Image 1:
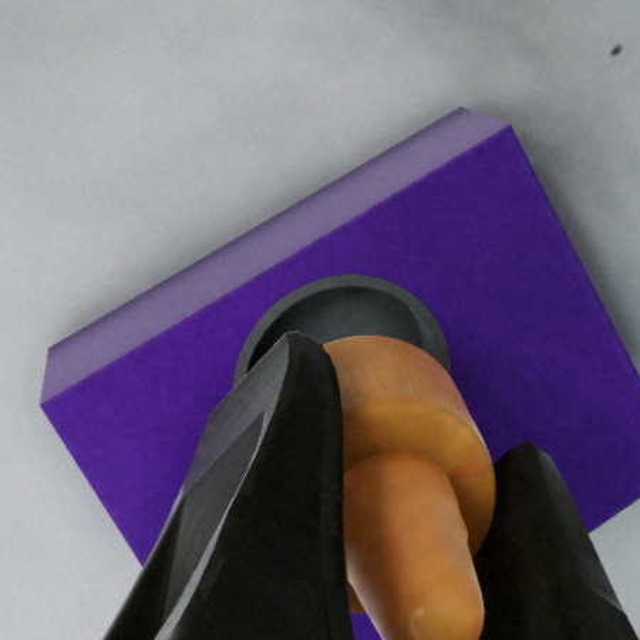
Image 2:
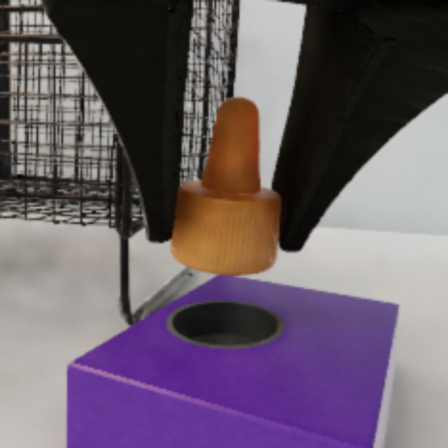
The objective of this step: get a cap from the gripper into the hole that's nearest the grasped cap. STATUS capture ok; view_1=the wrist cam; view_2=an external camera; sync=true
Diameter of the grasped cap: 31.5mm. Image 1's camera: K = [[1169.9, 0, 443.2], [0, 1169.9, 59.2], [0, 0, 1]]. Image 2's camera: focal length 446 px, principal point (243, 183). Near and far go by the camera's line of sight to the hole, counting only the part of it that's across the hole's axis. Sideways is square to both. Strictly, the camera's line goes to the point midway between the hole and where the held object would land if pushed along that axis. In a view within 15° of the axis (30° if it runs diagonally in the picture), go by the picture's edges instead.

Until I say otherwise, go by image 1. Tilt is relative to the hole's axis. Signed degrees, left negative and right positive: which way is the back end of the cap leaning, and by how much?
-3.0°
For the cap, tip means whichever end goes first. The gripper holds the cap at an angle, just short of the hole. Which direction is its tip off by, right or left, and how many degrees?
Right, 3.0 degrees
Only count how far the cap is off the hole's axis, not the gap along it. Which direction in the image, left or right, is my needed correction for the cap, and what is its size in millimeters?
Right, 2.2 mm
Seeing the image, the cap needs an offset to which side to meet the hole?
The right
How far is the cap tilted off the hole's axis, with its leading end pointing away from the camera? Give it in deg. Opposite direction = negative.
-5.3
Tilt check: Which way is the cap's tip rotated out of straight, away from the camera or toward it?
The tip is rotated 5.3° toward the camera.
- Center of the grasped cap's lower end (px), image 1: (357, 437)
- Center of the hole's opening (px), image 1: (344, 384)
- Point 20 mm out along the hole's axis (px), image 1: (371, 430)
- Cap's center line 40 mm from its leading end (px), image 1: (429, 609)
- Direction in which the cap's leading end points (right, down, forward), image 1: [-0.27, -0.17, 0.95]
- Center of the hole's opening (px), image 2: (225, 321)
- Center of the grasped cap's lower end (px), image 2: (223, 255)
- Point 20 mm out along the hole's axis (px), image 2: (228, 256)
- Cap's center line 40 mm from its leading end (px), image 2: (237, 118)
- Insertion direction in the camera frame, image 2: [-0.05, 0.99, 0.09]
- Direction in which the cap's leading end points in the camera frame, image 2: [-0.11, 0.98, 0.18]
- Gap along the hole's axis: 2.09 cm
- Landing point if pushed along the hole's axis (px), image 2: (220, 323)
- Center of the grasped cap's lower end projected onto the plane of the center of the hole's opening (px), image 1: (330, 388)
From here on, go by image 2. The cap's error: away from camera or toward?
Toward the camera.
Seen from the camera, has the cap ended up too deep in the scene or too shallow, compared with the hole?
Too shallow
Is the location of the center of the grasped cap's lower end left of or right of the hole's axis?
Left
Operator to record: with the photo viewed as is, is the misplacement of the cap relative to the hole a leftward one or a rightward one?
Leftward
